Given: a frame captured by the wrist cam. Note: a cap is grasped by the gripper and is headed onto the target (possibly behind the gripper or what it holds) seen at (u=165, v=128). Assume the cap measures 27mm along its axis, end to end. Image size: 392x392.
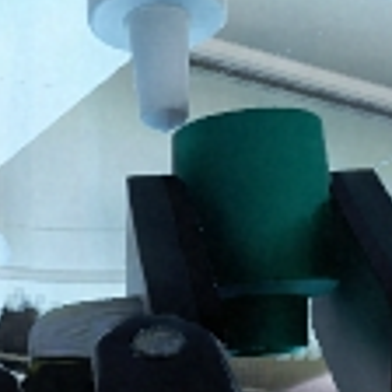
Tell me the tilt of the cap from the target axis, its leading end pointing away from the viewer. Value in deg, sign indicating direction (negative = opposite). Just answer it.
-10.6

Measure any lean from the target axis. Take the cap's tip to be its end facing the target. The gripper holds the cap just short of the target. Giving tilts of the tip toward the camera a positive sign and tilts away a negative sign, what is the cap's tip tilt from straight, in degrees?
+10.6°

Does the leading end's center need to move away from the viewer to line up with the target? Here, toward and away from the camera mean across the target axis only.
yes

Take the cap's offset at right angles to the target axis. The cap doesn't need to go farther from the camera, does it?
Yes, it does.

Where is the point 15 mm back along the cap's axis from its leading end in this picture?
[255, 248]

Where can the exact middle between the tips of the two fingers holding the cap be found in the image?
[247, 246]

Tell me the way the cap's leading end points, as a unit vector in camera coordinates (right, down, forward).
[-0.05, -0.96, 0.27]

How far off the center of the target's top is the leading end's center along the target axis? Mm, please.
1 mm

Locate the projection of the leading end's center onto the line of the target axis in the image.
[165, 139]

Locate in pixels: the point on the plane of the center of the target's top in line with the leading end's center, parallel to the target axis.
[244, 115]
